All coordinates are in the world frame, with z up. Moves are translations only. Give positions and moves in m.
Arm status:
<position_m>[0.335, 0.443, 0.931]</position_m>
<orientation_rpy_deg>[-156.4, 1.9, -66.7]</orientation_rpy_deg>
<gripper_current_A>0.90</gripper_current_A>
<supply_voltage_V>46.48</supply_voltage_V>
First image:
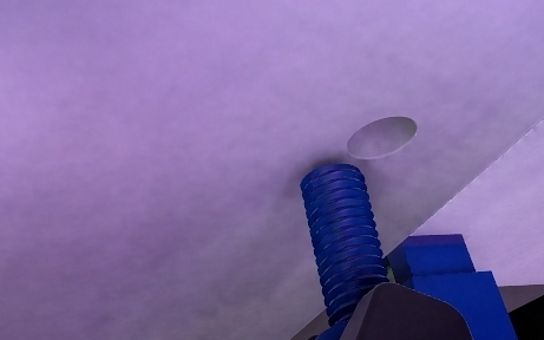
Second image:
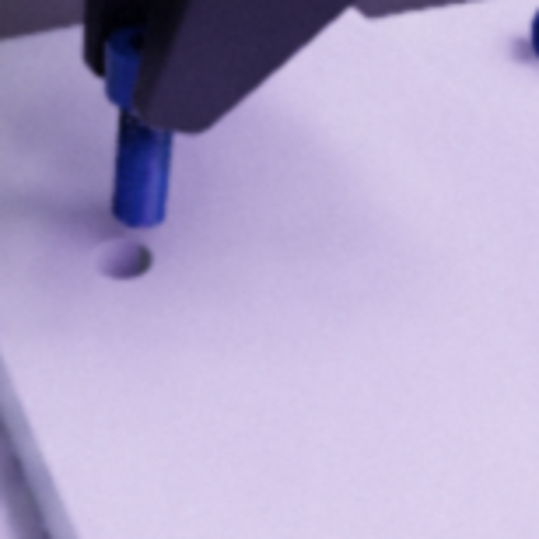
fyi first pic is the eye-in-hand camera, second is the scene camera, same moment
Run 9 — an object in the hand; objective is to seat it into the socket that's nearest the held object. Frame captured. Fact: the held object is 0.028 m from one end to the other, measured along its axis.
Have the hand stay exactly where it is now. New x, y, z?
[0.335, 0.443, 0.931]

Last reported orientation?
[-156.4, 1.9, -66.7]

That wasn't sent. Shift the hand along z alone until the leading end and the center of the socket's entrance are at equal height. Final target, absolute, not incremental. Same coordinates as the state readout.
[0.335, 0.443, 0.928]
